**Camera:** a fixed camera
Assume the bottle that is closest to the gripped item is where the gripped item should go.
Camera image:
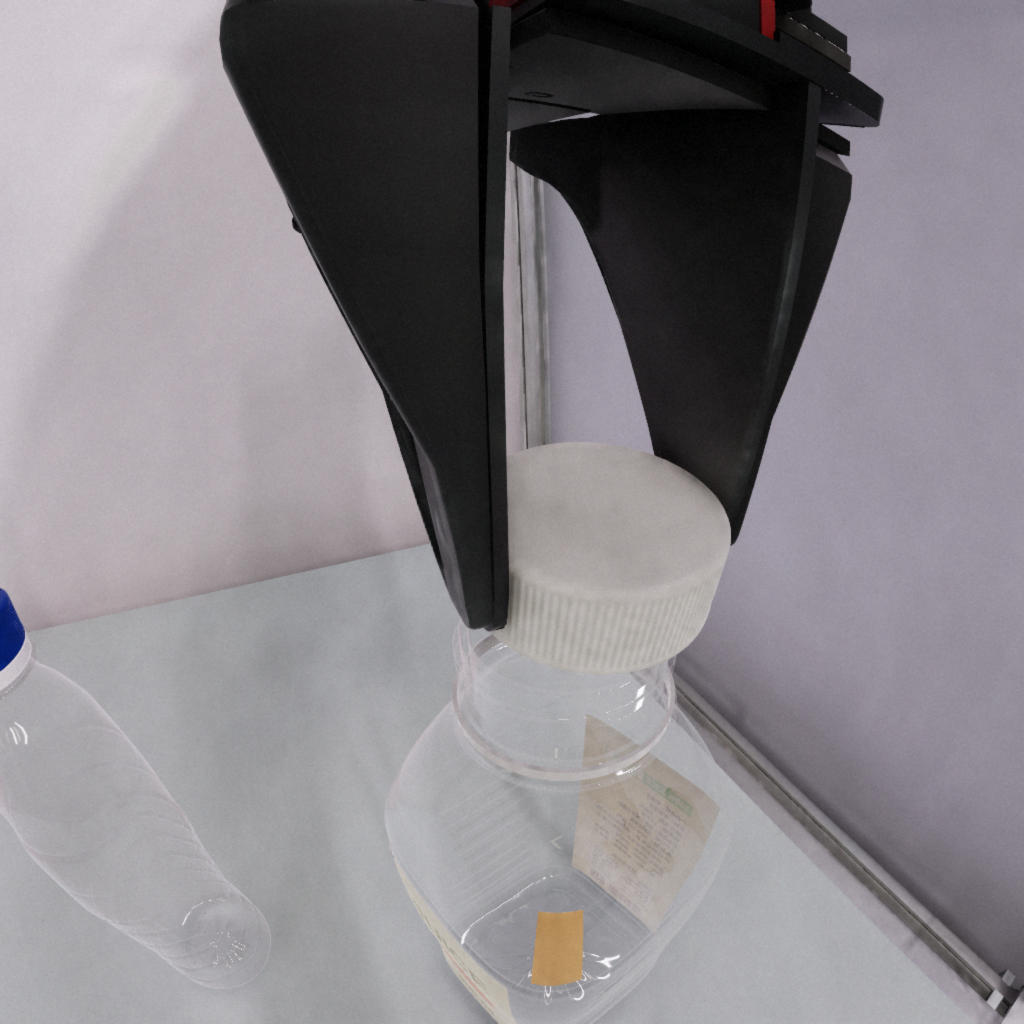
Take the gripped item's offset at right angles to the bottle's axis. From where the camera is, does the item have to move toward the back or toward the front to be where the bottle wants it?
front

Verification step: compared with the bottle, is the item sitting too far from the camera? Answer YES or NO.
YES

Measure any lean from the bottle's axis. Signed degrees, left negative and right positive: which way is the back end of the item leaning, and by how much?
+5°

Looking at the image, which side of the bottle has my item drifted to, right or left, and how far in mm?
Right, 4.0 mm

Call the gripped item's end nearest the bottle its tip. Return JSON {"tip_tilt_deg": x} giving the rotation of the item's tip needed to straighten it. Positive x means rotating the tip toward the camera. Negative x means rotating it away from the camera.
{"tip_tilt_deg": 9}

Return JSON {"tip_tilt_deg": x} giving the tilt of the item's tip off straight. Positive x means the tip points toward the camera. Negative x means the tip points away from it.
{"tip_tilt_deg": -9}

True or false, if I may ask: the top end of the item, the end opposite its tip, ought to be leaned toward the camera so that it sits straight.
False
